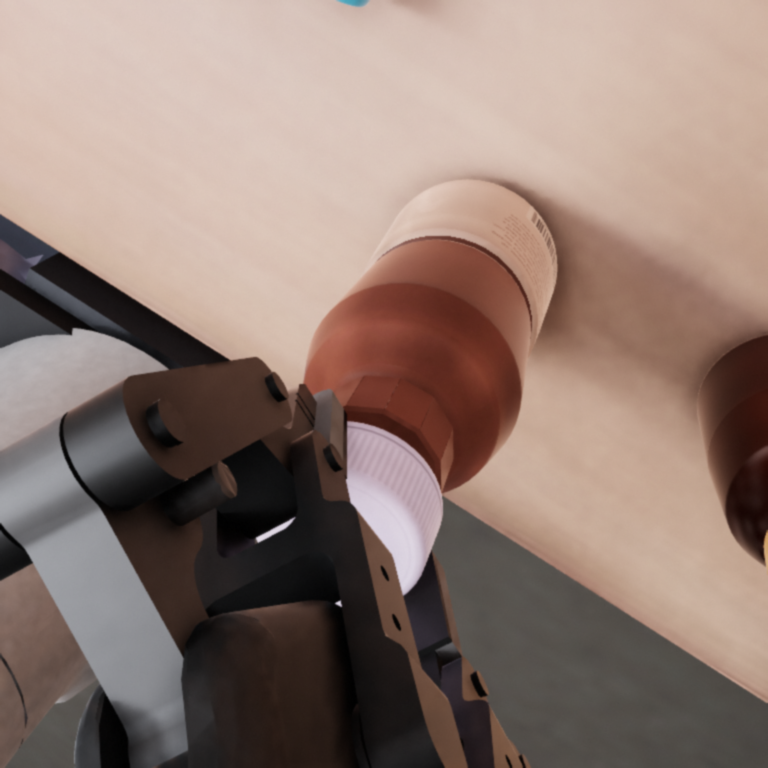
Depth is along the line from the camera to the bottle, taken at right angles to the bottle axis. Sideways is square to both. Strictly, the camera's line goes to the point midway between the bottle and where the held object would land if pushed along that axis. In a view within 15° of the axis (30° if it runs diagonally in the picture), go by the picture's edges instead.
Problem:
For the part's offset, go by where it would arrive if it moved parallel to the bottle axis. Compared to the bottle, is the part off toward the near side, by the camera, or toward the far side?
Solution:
Toward the far side, 5.7 mm.

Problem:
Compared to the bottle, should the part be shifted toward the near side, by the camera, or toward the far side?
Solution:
Toward the near side, 5.7 mm.
